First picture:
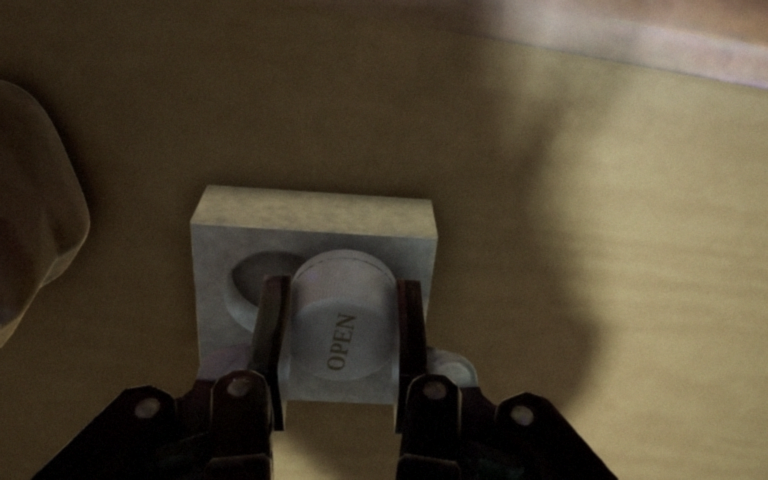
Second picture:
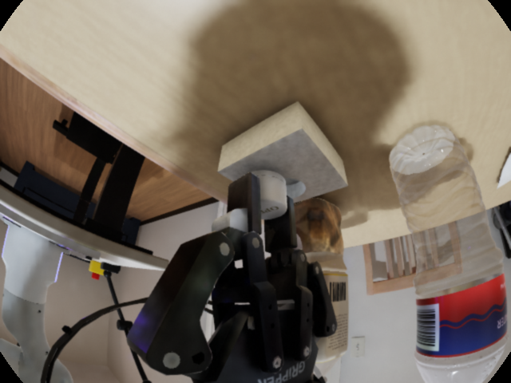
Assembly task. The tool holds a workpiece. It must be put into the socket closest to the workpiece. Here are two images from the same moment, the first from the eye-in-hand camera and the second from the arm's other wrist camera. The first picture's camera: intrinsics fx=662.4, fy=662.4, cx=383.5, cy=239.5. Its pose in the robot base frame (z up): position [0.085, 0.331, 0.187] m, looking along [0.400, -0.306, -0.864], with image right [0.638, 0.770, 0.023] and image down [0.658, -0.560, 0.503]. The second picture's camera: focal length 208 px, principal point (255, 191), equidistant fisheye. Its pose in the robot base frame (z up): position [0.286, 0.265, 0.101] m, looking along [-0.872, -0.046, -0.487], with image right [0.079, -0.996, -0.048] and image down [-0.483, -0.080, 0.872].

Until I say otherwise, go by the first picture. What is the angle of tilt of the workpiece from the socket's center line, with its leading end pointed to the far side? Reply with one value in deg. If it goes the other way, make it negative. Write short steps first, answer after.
Leading end at (344, 292)
20 mm back along its center line: (341, 339)
If it were straight, that would be at (342, 335)
The difference has a component of 3.8 px to the far side
At about 2.97 px/mm, that's 3.8 / 2.97 = 1.3 mm
Its rear end leans asin(1.3 / 20) = 4° that way, so its leading end points to the near side
Answer: -4

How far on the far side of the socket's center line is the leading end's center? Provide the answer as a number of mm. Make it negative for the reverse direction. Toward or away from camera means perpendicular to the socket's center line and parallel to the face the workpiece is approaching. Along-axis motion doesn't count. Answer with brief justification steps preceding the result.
The first picture: leading end at (344, 292), socket at (277, 296)
The second picture: leading end at (262, 183), socket at (284, 189)
Let g be the gap along the axis, d the offset away from the first picture's camera, and s the offset to the right in the first picture
s ≈ 19.3 mm
In the first picture it looks -4.4 mm out along the axis: 0.58 g + 0.81 d - 0.07 s = -4.4
In the second picture it looks -4.4 mm out along the axis: 0.87 g - 0.24 d - 0.43 s = -4.4
Solving: g = 2.9 mm, d = -5.8 mm
Answer: -5.8
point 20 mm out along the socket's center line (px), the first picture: (269, 338)
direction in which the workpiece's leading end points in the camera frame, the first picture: [-0.01, -0.56, 0.83]
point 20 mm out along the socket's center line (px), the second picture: (284, 214)
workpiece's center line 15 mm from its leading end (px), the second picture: (263, 202)
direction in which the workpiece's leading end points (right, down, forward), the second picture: [0.00, -0.85, 0.52]
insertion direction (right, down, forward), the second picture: [0.05, -0.87, 0.49]
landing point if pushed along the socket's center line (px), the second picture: (263, 180)
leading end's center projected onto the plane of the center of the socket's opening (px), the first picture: (344, 287)
